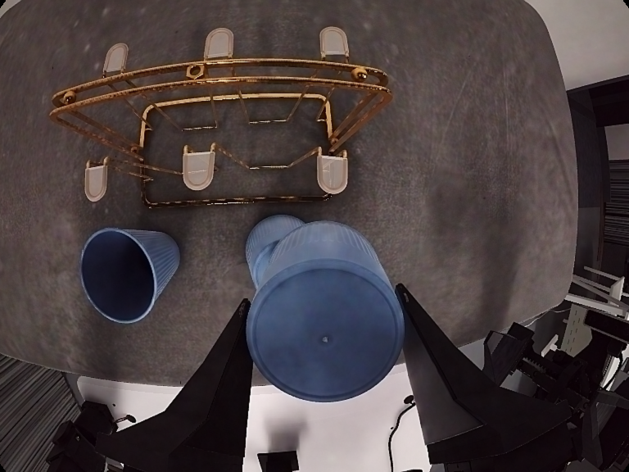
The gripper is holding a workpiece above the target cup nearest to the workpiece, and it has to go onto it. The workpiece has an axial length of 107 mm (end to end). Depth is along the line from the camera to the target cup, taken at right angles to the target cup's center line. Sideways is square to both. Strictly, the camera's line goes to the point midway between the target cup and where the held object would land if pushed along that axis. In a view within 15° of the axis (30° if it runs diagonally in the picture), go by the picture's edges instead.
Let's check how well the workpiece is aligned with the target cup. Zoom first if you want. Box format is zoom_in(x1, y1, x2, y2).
zoom_in(200, 170, 490, 460)
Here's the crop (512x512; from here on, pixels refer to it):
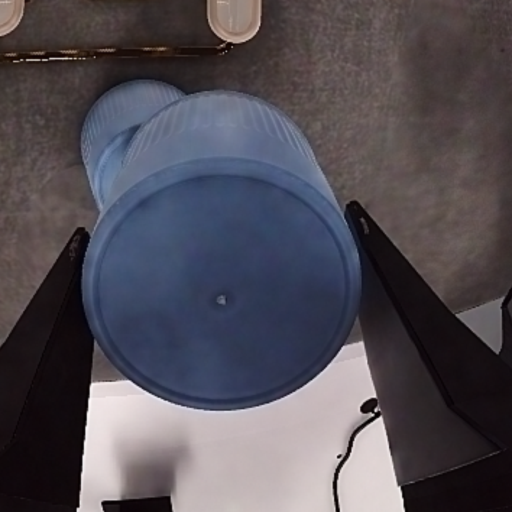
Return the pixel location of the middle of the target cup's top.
[156, 185]
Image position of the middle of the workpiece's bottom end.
[219, 192]
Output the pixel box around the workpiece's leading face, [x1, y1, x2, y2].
[118, 90, 319, 286]
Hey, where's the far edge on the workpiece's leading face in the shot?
[260, 277]
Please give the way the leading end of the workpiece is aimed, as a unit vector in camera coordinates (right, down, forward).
[0.03, -0.04, 1.00]
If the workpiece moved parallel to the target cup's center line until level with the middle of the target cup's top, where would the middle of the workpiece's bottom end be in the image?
[211, 183]
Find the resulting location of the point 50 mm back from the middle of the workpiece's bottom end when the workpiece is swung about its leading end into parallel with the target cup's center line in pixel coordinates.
[251, 235]
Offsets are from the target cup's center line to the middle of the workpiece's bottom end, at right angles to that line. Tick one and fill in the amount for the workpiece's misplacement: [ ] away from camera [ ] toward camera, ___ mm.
Away from camera, 10.9 mm
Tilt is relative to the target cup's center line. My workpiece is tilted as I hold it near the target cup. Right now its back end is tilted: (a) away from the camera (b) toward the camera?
b
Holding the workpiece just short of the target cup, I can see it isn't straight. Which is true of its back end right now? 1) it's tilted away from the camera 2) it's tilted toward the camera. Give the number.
2
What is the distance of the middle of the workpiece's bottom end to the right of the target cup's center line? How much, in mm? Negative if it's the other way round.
22.0
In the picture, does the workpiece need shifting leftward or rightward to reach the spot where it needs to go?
It needs shifting leftward.
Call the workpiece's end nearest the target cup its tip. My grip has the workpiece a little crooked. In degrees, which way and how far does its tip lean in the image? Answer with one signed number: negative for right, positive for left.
-8°
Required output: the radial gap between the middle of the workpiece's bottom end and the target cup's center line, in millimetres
24.5 mm
